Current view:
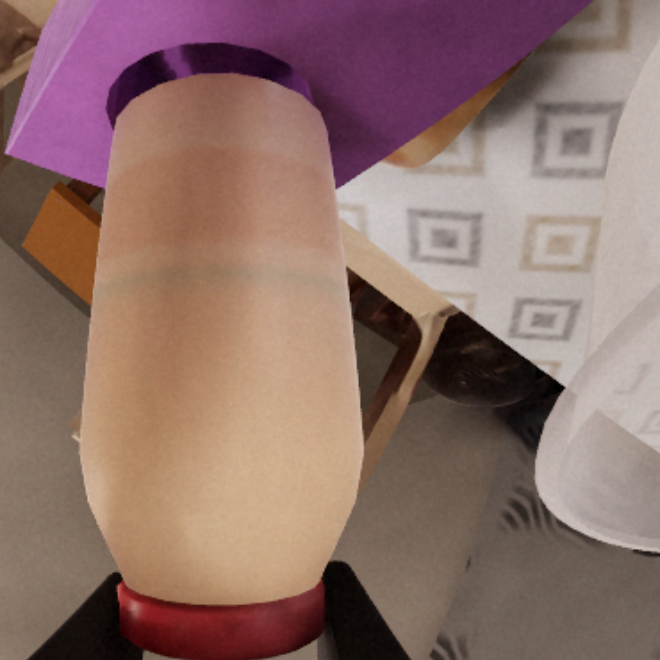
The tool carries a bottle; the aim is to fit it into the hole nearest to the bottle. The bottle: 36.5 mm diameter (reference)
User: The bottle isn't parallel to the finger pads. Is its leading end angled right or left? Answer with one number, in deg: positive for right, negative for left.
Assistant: -1
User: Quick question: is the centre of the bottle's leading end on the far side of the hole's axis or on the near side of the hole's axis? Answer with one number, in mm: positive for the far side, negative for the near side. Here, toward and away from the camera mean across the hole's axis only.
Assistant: 0
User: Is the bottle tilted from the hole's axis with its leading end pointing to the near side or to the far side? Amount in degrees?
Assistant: near side, 1 deg
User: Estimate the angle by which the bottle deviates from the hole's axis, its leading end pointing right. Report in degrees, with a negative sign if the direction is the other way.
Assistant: 0
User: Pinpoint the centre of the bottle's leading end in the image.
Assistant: [219, 132]
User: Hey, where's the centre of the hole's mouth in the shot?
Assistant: [210, 117]
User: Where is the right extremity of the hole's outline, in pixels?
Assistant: [313, 116]
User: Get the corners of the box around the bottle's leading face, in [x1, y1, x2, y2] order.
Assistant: [120, 66, 318, 181]
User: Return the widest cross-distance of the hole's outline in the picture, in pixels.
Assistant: 207 px
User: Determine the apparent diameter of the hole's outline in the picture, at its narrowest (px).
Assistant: 128 px
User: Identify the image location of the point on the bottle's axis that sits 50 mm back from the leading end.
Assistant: [221, 432]
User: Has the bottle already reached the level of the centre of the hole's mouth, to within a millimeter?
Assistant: no
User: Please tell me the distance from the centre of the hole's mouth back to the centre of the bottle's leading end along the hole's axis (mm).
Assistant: 4 mm
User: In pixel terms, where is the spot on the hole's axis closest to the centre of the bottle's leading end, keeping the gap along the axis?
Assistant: [209, 133]
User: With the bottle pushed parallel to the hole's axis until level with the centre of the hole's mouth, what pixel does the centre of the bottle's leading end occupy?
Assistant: [219, 116]
